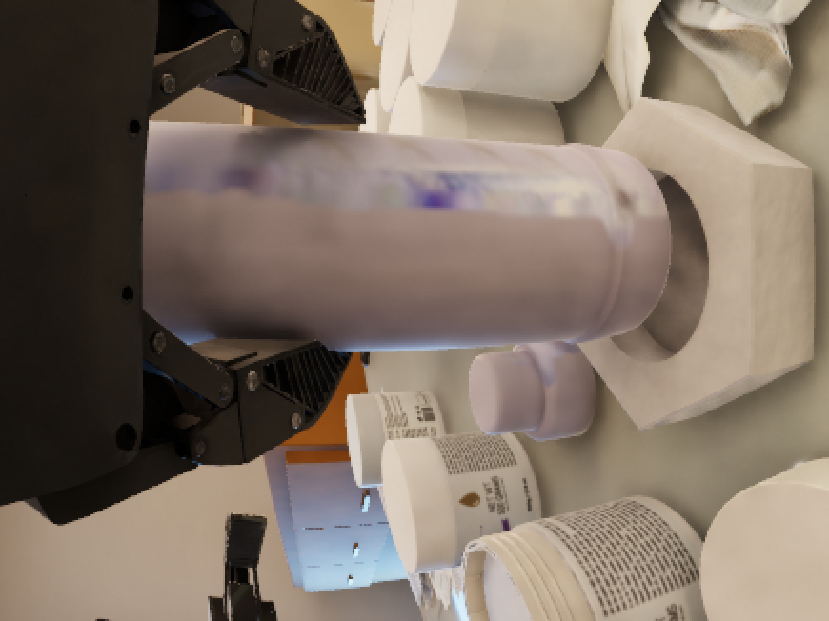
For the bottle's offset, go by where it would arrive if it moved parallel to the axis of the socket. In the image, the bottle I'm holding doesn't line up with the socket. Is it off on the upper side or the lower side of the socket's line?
upper
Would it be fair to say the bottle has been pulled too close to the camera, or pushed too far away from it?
pushed
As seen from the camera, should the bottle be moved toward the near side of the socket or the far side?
near
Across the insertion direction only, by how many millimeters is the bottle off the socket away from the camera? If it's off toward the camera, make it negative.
+10 mm
